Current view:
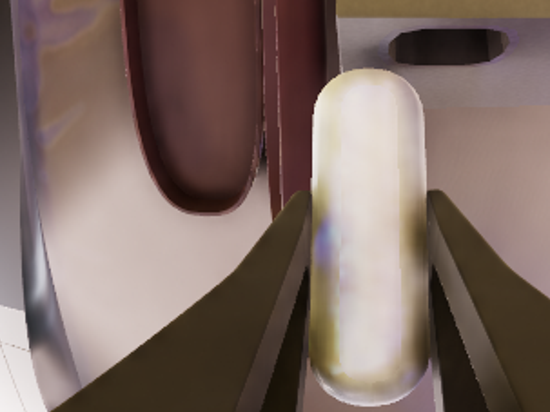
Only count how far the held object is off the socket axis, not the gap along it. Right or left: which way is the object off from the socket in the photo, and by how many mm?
Left, 17.6 mm
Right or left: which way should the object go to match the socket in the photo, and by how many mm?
Right, 17.6 mm
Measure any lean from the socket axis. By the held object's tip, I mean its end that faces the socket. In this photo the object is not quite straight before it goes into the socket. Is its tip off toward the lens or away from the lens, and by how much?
Away from the lens, 2°
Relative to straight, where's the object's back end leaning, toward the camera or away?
It's leaning toward the camera.
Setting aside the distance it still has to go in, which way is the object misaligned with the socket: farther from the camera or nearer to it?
Farther
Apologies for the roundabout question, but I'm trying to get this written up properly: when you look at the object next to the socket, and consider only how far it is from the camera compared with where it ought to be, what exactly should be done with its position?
Move it closer to the camera
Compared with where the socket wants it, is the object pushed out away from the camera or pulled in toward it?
Pushed out
